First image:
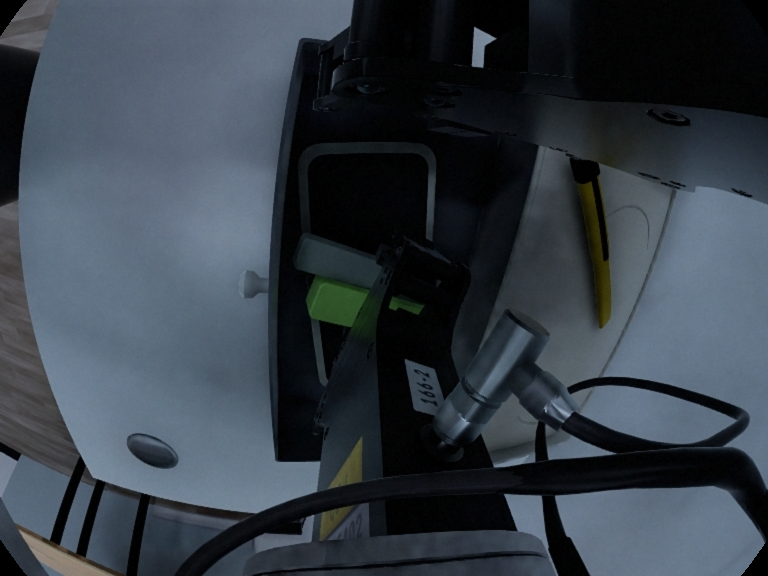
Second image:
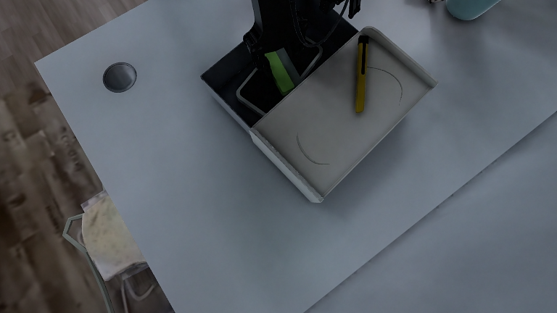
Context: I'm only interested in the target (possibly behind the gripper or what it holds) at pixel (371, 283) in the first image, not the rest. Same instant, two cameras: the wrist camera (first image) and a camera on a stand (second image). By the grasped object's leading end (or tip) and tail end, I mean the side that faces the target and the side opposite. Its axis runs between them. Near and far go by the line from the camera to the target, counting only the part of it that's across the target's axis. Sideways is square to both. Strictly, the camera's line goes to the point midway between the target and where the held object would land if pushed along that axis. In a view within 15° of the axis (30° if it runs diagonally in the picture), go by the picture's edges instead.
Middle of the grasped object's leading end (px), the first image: (375, 289)
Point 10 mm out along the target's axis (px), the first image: (374, 291)
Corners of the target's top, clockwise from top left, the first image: (296, 144), (438, 143), (422, 376), (320, 392)
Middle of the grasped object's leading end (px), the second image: (280, 68)
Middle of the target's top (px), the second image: (280, 70)
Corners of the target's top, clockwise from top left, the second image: (290, 25), (325, 48), (269, 120), (232, 94)
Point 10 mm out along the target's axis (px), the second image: (280, 67)
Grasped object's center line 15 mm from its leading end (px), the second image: (281, 64)
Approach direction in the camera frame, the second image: [-0.01, 0.19, 0.98]
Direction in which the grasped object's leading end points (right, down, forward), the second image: [-0.05, 0.10, 0.99]
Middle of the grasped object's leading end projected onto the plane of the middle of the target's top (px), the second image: (280, 71)
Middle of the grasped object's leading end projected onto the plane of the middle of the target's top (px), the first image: (372, 284)
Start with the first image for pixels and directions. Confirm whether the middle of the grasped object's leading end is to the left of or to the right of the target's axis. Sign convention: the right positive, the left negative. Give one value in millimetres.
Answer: 0.4
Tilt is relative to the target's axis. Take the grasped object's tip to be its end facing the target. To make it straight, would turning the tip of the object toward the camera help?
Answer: No
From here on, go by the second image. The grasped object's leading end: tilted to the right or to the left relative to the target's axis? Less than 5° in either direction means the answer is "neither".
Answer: neither
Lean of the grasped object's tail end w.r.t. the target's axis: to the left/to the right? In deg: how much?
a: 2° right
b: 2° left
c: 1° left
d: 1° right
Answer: a
